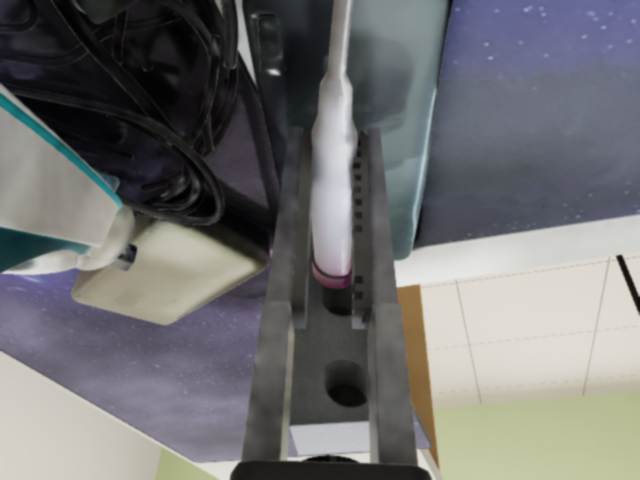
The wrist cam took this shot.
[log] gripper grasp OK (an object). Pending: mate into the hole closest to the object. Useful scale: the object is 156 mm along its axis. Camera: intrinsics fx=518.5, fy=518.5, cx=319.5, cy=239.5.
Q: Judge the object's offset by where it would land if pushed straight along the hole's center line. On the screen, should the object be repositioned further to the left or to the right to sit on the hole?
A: It should be repositioned further to the right.
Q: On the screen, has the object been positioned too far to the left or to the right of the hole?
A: It has been positioned too far to the left.
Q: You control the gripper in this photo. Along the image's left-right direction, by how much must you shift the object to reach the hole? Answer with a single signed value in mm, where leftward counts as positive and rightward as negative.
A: -2.2 mm
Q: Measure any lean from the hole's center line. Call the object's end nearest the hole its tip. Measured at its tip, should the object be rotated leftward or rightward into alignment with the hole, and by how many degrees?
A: Rightward, 4°
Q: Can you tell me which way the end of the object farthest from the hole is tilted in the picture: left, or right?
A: Right
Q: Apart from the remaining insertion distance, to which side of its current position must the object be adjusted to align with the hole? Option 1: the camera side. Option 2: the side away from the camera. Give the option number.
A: 1
